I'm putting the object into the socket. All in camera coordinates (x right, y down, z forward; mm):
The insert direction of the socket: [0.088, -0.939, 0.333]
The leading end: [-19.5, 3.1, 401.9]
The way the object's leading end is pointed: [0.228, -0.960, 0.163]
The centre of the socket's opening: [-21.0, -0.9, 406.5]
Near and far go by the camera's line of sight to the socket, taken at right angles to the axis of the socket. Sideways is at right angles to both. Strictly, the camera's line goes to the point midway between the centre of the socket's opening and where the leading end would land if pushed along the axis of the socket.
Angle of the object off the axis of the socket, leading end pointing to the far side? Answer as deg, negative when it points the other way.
-10
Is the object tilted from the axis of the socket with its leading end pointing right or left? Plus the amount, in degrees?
7° right
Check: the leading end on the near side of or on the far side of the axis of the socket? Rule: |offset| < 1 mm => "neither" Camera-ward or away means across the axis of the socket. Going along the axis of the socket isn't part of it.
near side
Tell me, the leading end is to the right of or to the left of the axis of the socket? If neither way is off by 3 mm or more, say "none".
none
